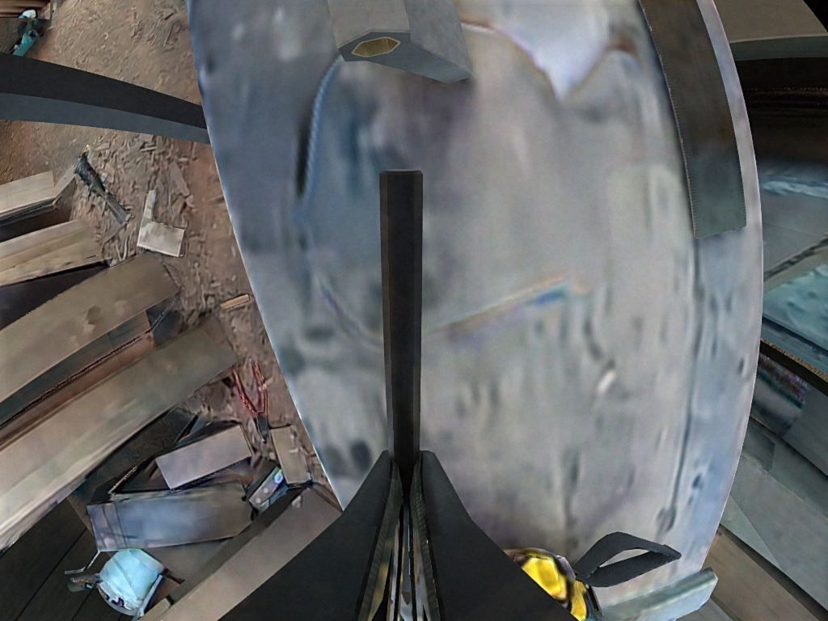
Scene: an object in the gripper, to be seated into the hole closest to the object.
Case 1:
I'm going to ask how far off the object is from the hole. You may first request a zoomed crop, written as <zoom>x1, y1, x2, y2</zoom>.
<zoom>140, 0, 600, 460</zoom>
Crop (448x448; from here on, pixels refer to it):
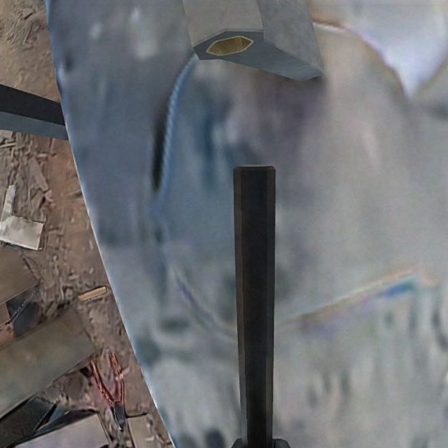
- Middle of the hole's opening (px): (229, 46)
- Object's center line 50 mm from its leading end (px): (256, 400)
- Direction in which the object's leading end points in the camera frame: [0.00, -0.91, -0.41]
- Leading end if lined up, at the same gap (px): (255, 167)
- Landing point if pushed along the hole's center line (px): (227, 36)

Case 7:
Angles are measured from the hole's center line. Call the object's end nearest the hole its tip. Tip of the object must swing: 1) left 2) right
1

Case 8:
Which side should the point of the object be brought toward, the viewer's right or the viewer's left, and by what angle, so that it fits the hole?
The viewer's left, 11°

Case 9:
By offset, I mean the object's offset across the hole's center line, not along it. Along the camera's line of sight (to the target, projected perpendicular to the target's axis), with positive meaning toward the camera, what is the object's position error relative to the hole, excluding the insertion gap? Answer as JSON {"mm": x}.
{"mm": 5}

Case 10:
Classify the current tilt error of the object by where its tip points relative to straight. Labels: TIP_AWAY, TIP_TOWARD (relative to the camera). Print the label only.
TIP_TOWARD
